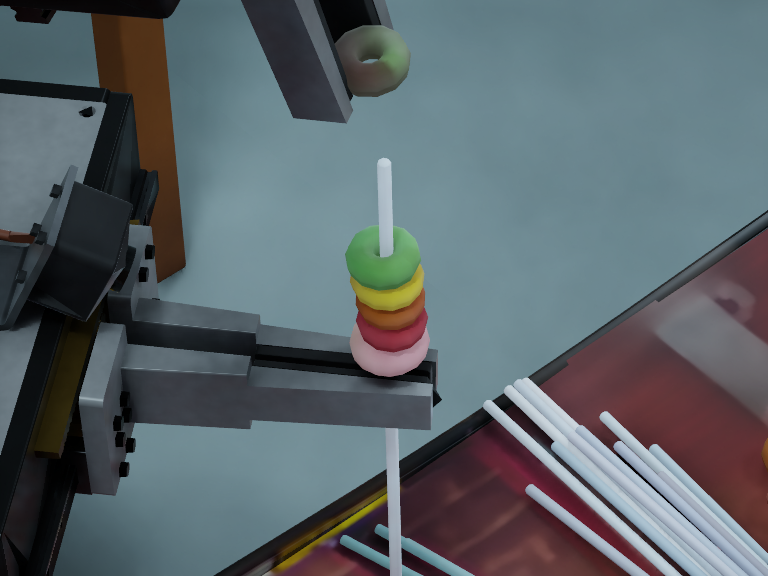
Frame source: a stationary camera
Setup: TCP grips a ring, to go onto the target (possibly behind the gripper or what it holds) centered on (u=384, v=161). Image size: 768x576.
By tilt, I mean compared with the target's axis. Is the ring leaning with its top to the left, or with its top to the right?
Top to the left

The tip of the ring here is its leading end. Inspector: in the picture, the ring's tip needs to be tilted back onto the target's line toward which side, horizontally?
Left

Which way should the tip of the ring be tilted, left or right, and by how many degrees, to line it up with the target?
Left, 5 degrees

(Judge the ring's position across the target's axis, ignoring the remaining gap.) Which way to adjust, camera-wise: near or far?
Far.

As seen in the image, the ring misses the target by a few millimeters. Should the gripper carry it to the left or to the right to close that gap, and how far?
To the right, 2.4 mm

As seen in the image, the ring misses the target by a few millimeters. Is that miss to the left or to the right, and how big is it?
To the left, 2.4 mm

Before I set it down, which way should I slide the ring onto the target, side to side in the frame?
Right

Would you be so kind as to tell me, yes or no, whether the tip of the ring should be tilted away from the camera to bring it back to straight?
No
